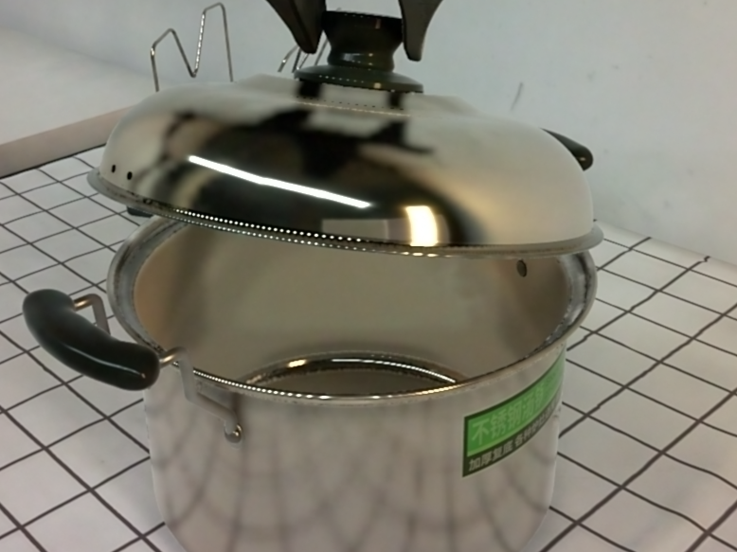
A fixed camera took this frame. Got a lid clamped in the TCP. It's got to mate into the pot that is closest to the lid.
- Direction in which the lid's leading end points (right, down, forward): [-0.11, 0.98, 0.18]
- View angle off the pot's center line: 63°

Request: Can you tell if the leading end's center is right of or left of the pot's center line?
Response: Left

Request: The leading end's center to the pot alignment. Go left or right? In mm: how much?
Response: Right, 2 mm
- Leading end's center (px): (345, 199)

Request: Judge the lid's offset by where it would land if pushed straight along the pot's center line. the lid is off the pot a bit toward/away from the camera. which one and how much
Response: toward, 28 mm

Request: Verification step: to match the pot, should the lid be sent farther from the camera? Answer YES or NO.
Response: YES
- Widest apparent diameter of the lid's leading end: 519 px
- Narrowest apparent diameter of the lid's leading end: 84 px
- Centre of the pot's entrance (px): (350, 257)
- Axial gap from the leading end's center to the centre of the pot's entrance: 42 mm
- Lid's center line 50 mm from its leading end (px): (359, 82)
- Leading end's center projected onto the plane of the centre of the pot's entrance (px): (346, 285)

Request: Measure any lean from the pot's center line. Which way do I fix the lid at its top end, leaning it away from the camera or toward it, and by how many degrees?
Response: Toward the camera, 15°
